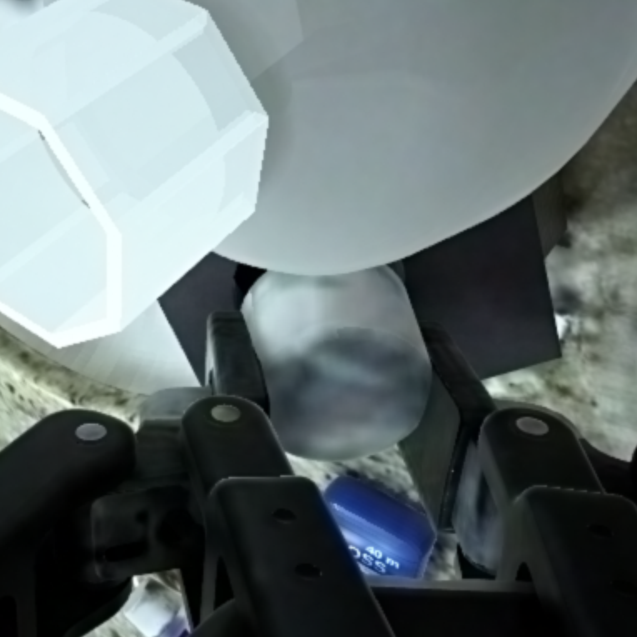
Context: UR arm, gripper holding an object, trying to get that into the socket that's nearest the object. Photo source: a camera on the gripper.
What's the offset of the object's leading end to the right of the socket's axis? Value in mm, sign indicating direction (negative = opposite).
0
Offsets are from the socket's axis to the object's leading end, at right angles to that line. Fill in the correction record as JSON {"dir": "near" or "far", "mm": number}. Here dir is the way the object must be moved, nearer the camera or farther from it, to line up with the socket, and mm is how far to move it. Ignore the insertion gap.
{"dir": "far", "mm": 2}
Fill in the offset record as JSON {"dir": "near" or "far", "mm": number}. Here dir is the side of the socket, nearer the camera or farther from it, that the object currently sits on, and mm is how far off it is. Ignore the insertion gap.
{"dir": "near", "mm": 2}
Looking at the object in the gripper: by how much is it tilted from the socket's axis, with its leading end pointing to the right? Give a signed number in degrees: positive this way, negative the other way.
0
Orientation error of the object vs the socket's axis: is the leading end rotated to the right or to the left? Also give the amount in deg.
0°
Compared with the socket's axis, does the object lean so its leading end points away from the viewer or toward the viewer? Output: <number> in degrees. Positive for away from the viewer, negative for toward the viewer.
-1
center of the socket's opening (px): (317, 288)
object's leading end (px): (323, 319)
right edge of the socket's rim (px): (404, 268)
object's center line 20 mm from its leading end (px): (339, 393)
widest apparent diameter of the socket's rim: 175 px
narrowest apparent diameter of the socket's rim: 139 px
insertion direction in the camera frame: [0.03, -0.62, 0.78]
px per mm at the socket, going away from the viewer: 4.2
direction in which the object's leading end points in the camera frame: [0.02, -0.64, 0.77]
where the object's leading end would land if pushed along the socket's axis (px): (314, 281)
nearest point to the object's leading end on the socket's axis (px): (326, 327)
